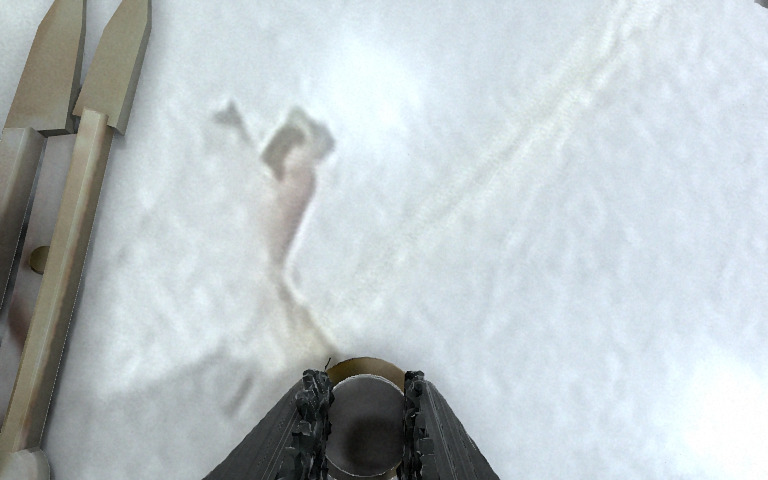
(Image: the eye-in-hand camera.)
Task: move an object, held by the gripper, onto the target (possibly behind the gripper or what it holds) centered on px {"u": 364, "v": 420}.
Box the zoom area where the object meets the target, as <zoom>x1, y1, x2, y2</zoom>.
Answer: <zoom>260, 260, 480, 480</zoom>
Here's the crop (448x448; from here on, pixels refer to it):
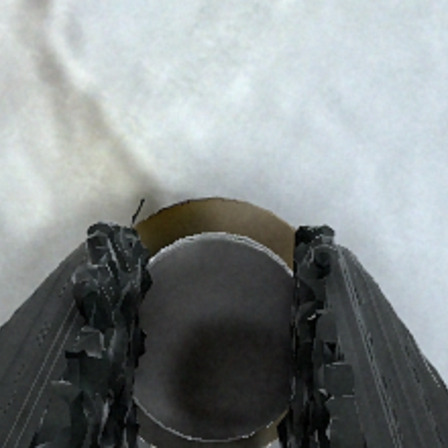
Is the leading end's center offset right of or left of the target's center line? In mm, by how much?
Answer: 0.2 mm right
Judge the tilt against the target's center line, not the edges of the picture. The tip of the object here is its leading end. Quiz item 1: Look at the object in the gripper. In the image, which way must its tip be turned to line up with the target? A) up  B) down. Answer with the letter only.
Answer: B
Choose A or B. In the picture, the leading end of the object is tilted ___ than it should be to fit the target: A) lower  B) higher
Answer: B
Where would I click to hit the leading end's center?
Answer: [215, 329]
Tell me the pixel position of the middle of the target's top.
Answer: [212, 326]
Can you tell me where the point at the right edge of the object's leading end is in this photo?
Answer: [311, 329]
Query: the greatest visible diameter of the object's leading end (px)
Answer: 196
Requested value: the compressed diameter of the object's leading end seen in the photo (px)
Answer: 189
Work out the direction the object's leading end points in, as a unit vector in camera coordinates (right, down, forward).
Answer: [-0.01, 0.12, 0.99]
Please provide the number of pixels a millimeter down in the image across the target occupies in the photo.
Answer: 11.2
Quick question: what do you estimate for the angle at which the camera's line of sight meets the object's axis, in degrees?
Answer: 11
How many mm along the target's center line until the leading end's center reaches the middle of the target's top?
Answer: Hard to tell from nearly end-on: roughly 2 to 14 mm. A look from the side would help.
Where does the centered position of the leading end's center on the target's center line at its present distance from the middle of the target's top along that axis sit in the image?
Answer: [213, 331]
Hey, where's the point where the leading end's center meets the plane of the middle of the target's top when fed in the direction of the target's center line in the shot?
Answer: [214, 324]
